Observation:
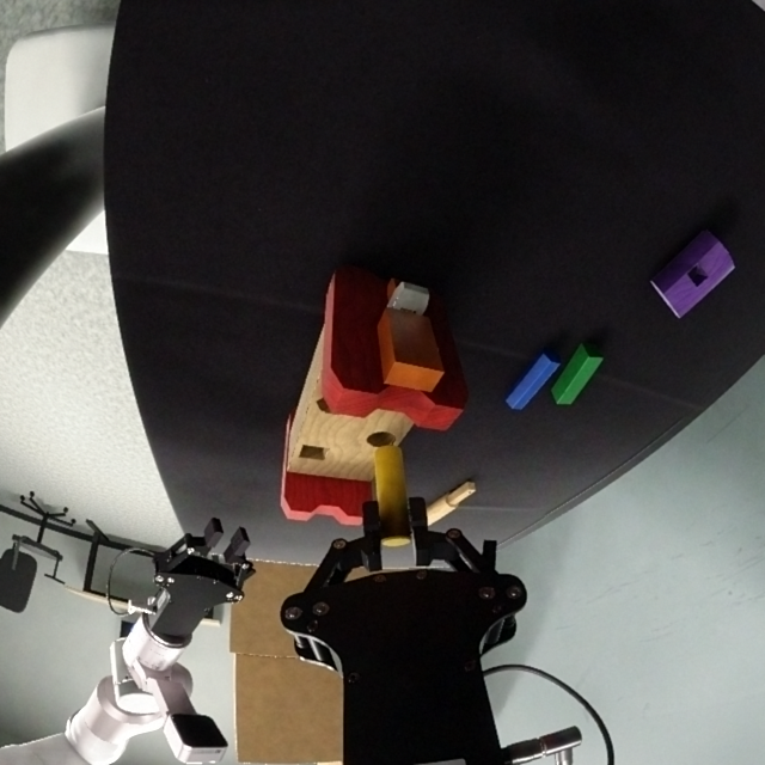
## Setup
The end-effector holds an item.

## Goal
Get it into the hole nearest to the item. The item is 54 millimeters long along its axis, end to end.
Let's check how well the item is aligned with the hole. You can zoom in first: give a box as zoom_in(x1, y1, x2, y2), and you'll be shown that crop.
zoom_in(310, 380, 470, 540)
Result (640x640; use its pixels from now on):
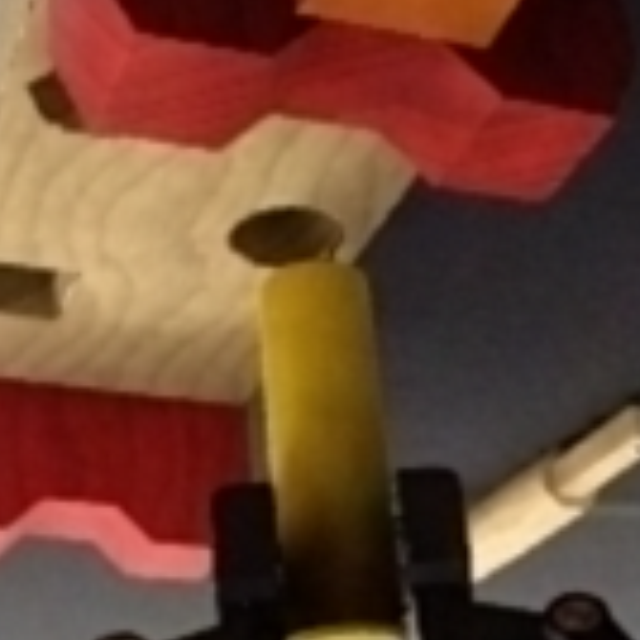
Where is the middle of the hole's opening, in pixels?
[285, 237]
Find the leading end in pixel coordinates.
[312, 282]
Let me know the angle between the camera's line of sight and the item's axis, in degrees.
61 degrees
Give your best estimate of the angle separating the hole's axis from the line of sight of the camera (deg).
58 degrees
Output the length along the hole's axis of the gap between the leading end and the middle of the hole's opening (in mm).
6.0 mm
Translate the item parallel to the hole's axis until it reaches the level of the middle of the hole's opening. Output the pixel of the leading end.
[309, 247]
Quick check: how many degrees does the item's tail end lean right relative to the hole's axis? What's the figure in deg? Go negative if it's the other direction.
0
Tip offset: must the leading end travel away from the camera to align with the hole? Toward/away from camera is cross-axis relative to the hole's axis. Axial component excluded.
No
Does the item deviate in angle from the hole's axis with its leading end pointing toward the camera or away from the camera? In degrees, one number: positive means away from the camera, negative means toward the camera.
-1
